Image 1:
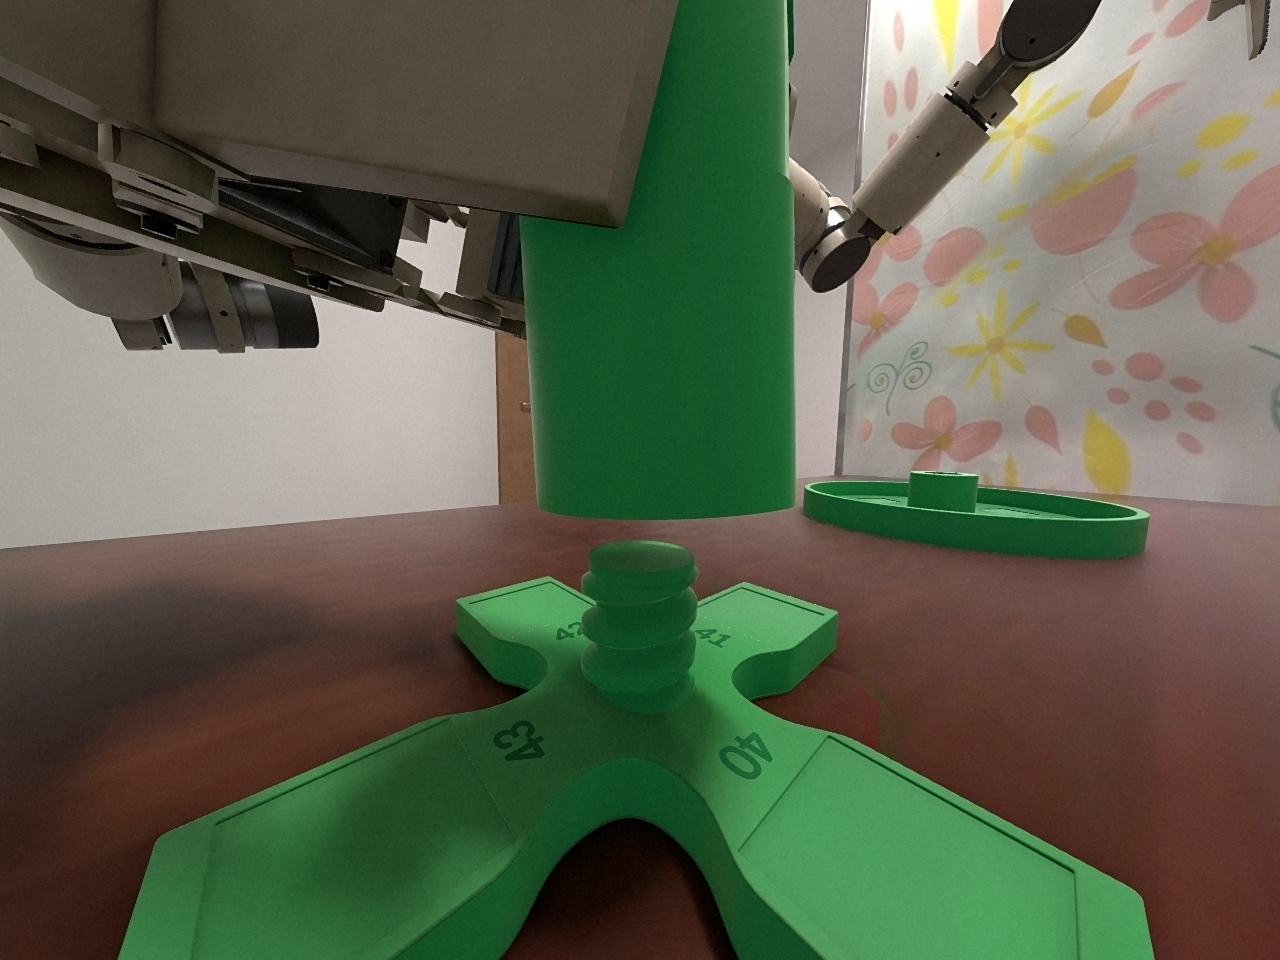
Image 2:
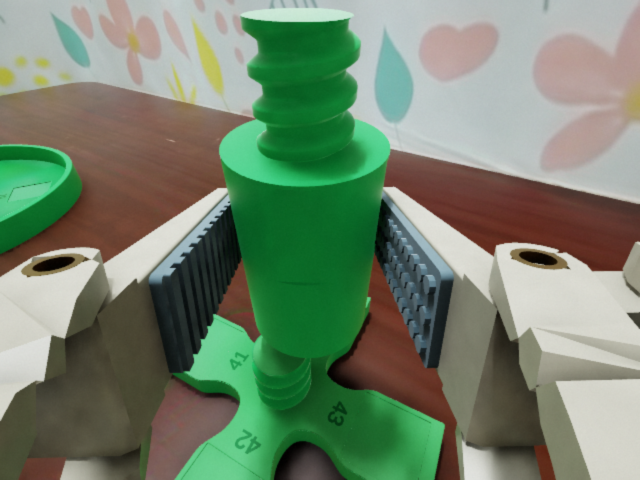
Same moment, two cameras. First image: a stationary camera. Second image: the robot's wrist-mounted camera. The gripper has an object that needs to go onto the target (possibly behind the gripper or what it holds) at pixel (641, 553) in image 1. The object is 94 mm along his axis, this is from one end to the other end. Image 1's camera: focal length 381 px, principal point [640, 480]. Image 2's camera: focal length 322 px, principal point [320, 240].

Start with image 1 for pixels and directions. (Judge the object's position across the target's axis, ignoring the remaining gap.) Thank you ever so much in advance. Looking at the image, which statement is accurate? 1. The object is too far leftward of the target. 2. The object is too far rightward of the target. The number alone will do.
2
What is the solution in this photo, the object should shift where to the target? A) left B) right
A
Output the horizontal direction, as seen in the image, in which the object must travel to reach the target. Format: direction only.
left
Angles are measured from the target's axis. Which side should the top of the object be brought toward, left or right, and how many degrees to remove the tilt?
Right, 3°
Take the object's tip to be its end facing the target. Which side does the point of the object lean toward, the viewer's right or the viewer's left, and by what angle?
The viewer's right, 3°
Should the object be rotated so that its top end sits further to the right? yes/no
yes
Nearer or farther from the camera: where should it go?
farther
